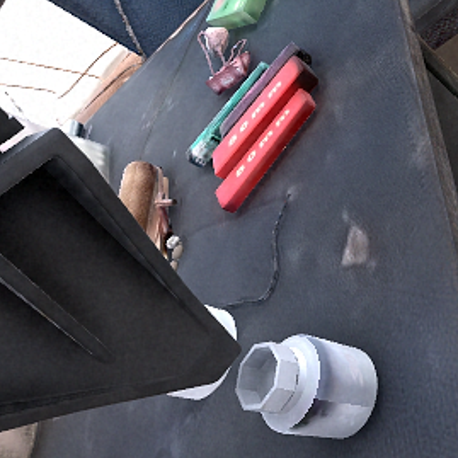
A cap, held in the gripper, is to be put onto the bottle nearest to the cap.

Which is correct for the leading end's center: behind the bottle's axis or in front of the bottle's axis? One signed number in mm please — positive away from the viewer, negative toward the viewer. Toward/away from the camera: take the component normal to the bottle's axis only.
7.2
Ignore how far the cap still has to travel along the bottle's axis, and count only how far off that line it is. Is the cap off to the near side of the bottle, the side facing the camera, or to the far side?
far
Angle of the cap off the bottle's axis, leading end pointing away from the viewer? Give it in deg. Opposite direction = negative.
0
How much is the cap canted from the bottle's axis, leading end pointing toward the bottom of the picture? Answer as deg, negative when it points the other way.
1
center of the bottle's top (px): [257, 375]
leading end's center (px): [212, 354]
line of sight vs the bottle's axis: 54°
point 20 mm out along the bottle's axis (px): [202, 363]
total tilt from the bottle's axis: 1°
